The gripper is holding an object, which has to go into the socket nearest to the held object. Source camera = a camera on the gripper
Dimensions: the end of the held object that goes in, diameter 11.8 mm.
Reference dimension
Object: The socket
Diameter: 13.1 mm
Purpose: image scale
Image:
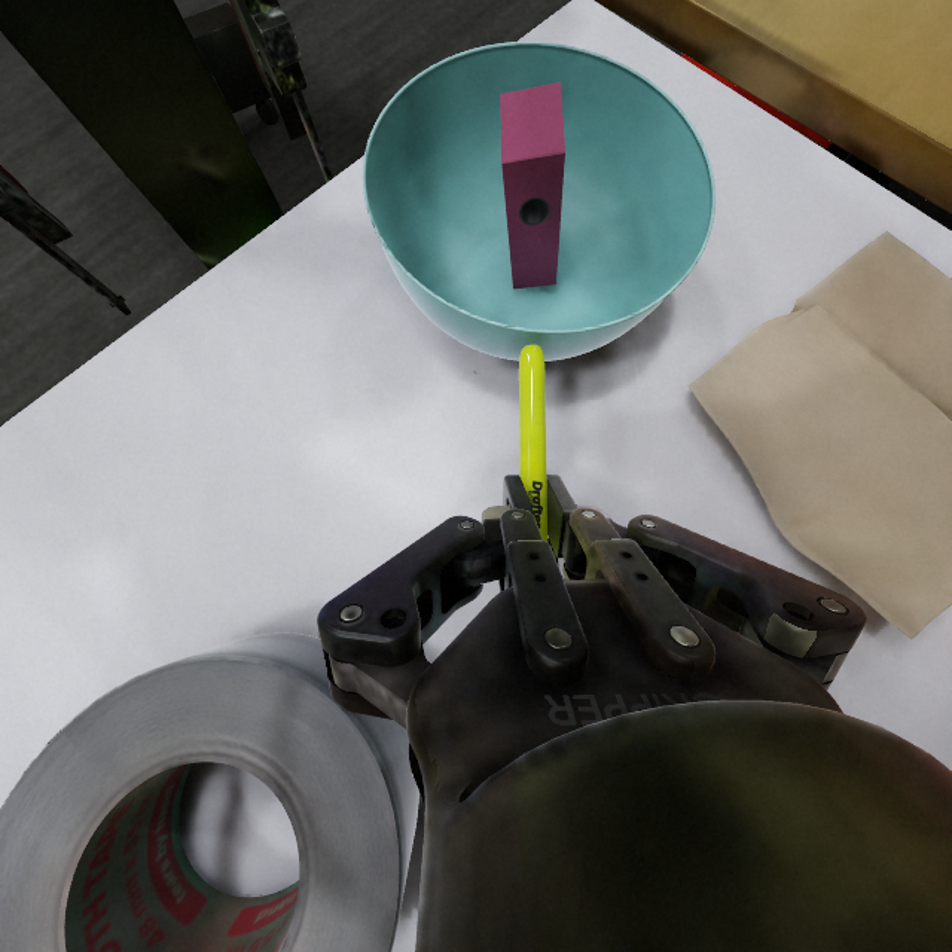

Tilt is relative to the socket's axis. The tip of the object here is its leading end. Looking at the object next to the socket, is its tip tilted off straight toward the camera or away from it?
Its tip is tilted off toward the camera.
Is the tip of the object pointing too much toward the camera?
Yes
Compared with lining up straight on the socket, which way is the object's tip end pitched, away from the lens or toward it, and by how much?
Toward the lens, 10°
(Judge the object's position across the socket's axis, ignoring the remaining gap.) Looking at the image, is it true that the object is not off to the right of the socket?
Yes
